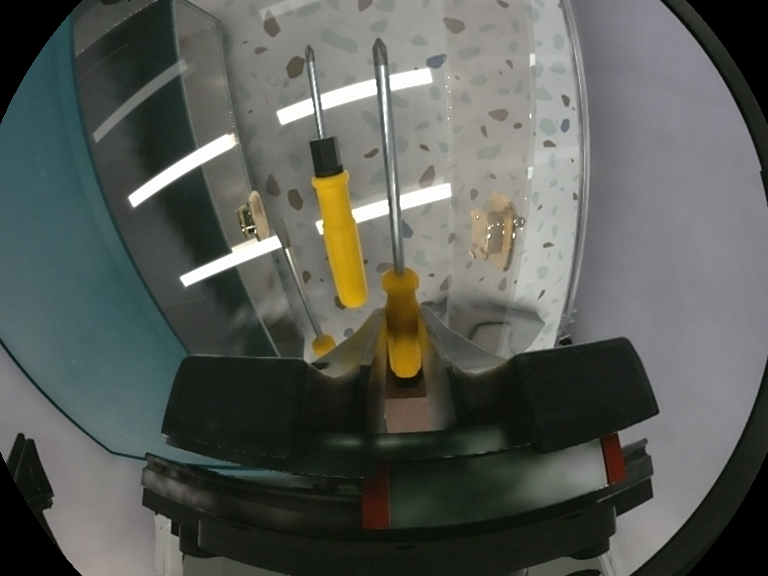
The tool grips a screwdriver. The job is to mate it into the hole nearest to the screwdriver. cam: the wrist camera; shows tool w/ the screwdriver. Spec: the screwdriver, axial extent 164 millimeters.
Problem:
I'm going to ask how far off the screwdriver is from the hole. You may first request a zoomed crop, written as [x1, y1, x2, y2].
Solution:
[300, 250, 450, 400]
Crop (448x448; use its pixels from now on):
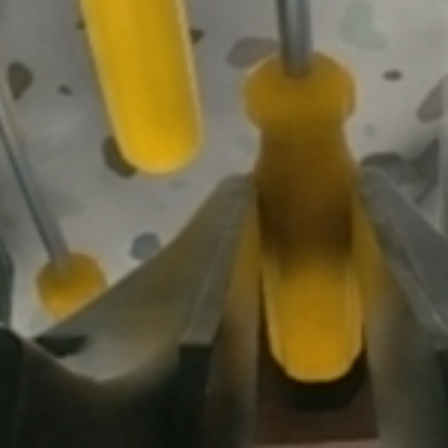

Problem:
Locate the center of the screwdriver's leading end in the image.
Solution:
(316, 350)

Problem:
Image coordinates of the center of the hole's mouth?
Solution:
(319, 375)

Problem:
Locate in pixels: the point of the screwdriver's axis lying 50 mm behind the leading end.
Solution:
(304, 162)

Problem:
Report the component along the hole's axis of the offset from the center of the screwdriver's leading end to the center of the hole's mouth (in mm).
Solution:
5 mm

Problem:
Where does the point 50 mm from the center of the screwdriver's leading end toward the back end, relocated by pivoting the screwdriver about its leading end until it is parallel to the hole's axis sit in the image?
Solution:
(310, 161)

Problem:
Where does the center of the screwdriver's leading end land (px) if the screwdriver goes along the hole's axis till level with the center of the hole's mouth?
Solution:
(317, 365)

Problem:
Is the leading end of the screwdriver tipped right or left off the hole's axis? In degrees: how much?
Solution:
right, 1.2°

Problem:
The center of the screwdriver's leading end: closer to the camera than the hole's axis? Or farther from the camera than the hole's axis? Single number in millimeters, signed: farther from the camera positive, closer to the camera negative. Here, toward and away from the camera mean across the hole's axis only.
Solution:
3

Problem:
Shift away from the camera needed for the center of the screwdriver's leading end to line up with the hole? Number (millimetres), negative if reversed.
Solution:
-3

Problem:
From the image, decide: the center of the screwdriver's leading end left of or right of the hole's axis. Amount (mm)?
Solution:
0 mm
